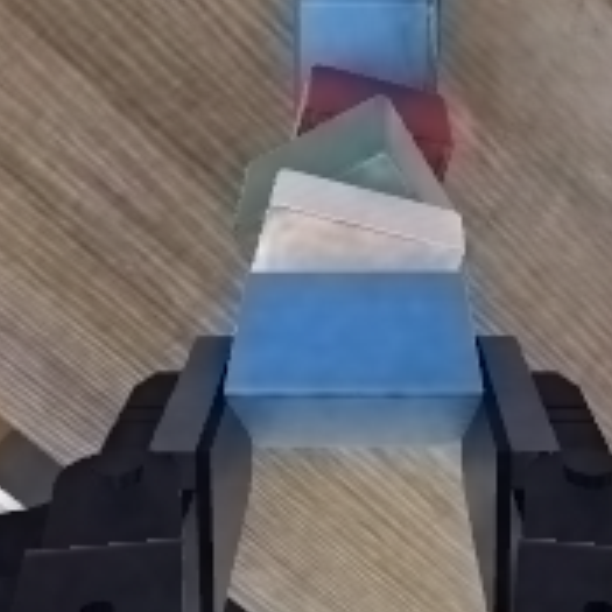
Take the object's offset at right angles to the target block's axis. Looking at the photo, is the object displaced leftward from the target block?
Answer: No

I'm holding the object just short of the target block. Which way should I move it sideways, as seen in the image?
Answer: Left.

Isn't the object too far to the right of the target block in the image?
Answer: Yes

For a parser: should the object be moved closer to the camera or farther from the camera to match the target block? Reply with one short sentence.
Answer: It should be moved farther from the camera.

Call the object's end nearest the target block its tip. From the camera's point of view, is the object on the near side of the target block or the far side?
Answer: The near side.

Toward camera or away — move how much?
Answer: 2.2 mm away from the camera.

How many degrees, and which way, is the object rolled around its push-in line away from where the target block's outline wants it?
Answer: 16° counterclockwise.

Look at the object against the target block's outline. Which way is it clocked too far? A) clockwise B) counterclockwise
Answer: B

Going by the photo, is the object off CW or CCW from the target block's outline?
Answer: It's off 16° CCW.
